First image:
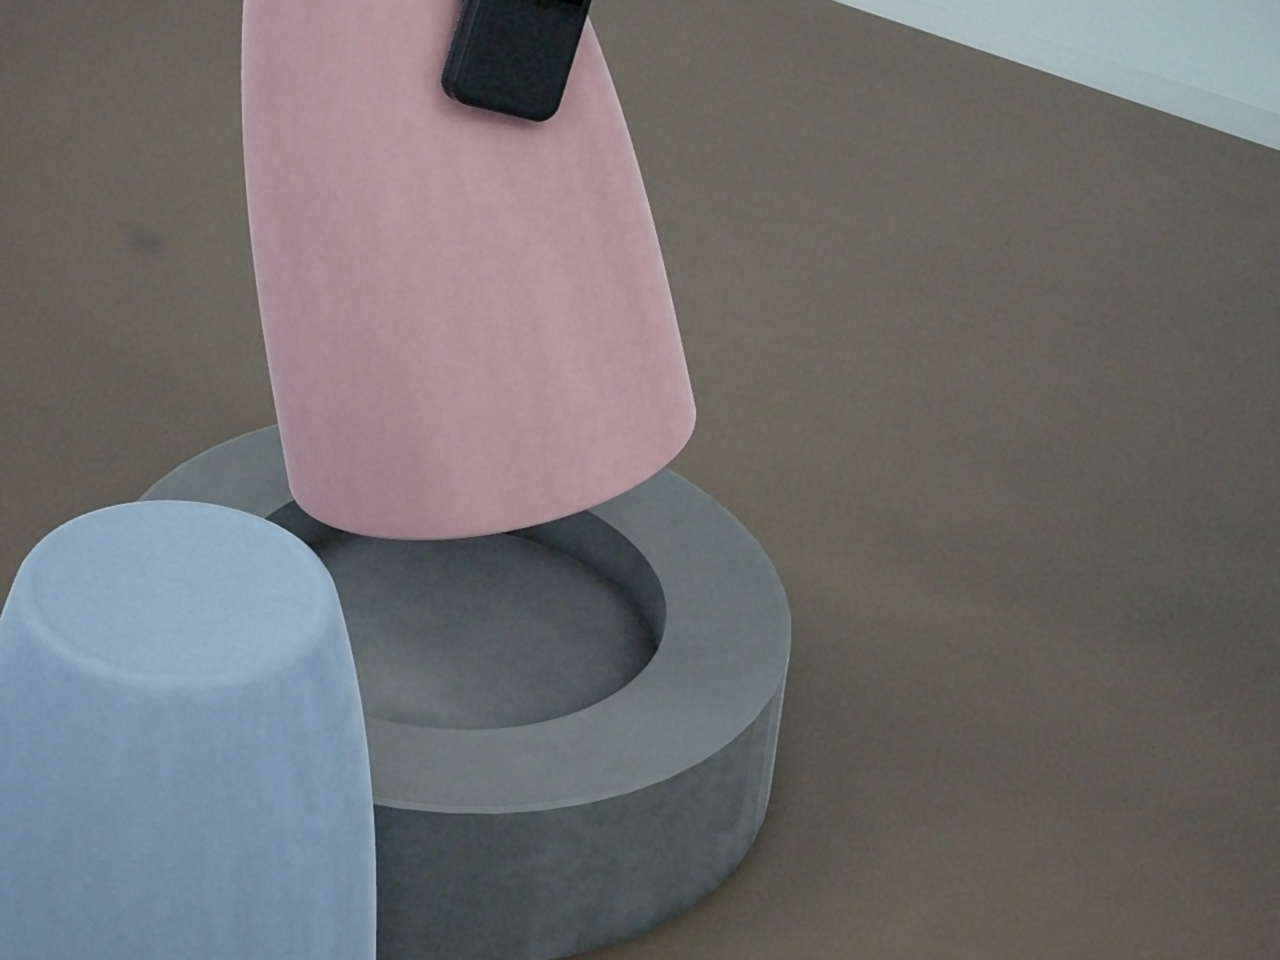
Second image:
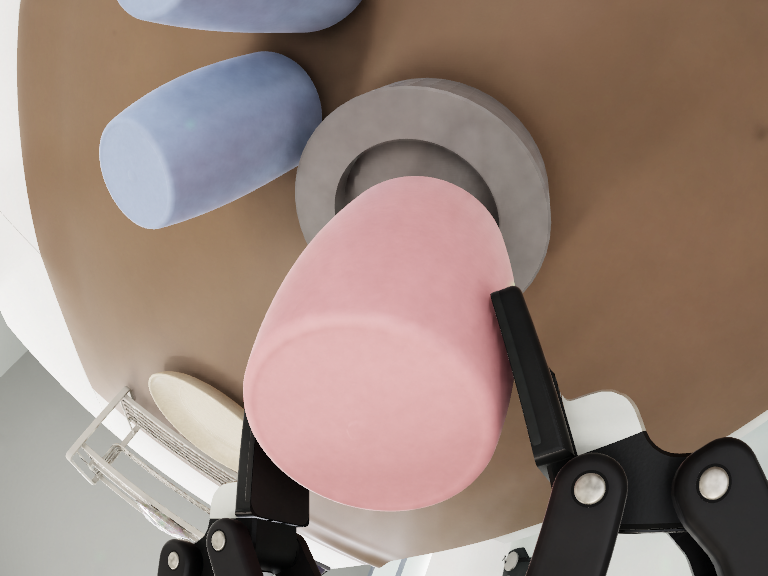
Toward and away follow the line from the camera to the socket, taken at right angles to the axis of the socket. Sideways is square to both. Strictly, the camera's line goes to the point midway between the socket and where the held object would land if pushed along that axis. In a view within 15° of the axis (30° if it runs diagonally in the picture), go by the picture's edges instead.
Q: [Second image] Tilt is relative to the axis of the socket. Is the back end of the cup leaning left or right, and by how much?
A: Right, 2°
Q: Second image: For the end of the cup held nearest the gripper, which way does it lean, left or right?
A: right
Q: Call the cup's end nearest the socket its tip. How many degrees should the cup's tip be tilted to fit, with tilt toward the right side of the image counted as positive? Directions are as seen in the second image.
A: 2°
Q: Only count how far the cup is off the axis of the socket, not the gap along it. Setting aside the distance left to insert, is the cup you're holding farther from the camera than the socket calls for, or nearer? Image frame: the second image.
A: Farther
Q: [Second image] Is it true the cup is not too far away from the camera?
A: No
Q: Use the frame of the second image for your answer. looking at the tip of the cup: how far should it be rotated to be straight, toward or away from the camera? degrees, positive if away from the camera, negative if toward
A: -18°
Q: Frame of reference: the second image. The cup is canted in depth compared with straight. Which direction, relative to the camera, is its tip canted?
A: Away from the camera
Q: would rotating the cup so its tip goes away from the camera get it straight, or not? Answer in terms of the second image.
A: no
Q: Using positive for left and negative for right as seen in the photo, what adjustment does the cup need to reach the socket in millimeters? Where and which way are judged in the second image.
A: +11.3 mm
